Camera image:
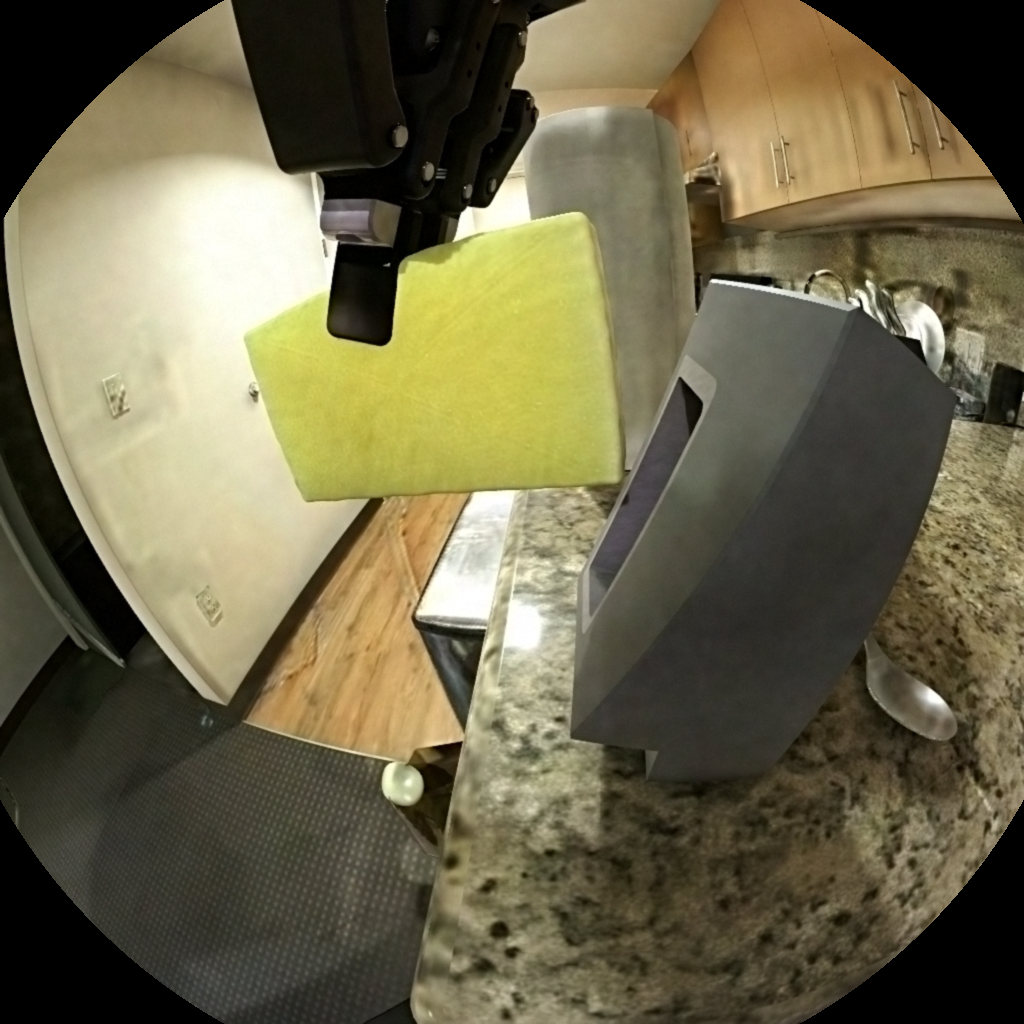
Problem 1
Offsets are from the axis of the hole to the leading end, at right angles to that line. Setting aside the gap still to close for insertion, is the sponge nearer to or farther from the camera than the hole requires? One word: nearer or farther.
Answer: nearer
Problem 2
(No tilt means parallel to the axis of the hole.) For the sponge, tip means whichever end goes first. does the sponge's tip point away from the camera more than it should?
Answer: no
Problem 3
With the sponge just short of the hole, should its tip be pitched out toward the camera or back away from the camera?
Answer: Back away from the camera
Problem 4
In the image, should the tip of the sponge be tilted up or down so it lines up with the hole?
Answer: down
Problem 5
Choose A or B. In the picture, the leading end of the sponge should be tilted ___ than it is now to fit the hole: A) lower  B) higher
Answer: A
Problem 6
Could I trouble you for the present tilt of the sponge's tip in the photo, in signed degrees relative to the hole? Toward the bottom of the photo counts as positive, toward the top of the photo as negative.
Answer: -23°
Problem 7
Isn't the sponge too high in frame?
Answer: Yes
